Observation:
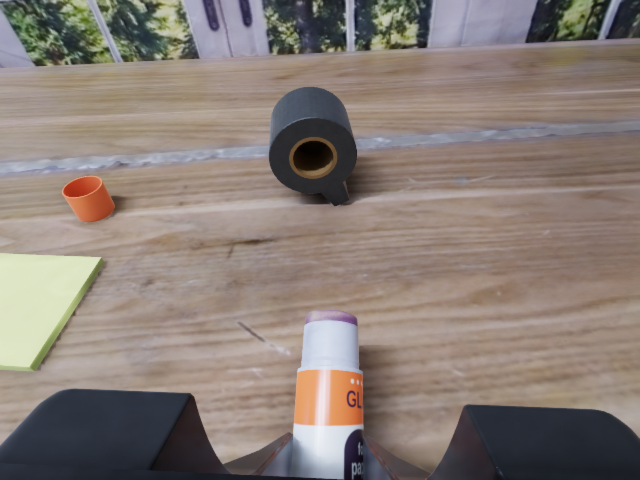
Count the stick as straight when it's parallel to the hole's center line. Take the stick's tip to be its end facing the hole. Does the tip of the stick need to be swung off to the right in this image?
No.

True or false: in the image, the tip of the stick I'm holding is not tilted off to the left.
True

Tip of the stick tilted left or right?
Right

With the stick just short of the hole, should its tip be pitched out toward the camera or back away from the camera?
Back away from the camera

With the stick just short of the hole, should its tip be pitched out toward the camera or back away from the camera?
Back away from the camera
